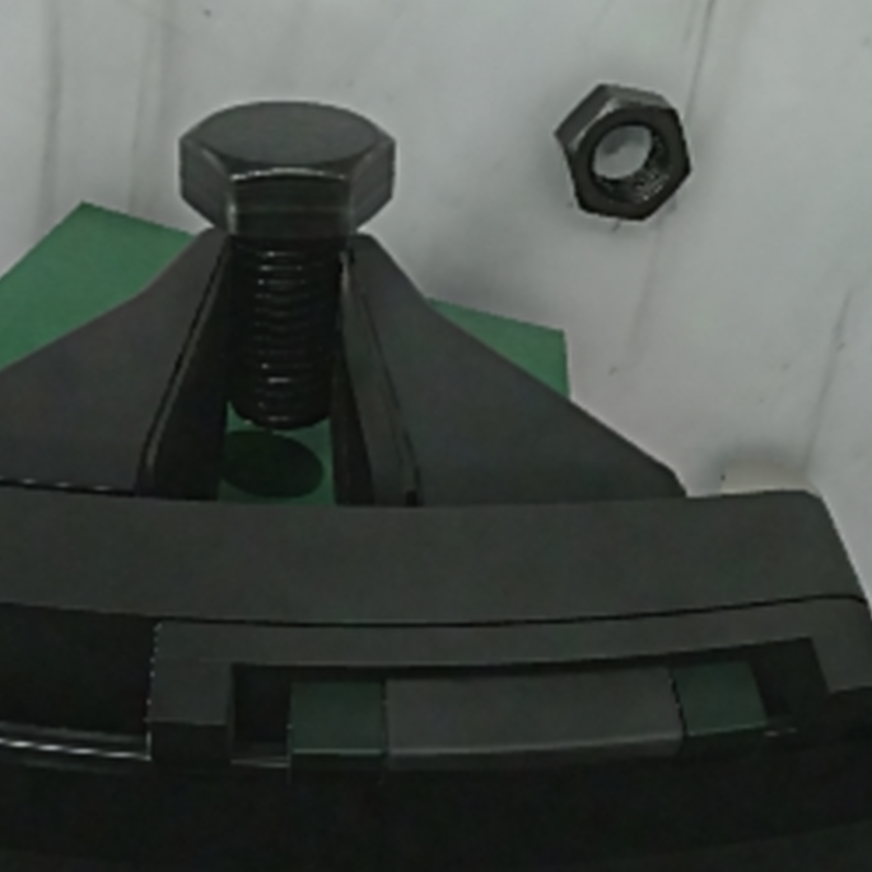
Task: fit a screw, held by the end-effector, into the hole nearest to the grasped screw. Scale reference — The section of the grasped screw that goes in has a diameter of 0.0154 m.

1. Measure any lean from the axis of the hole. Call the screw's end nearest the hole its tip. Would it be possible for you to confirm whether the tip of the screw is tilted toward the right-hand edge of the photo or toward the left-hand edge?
It is tilted toward the right-hand edge.
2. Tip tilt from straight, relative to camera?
4° away from the camera.
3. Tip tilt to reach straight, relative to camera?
4° toward the camera.
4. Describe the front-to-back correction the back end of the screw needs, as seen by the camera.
Leaning away from the camera
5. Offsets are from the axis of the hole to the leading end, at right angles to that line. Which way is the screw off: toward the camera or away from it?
Toward the camera, 2.3 mm.
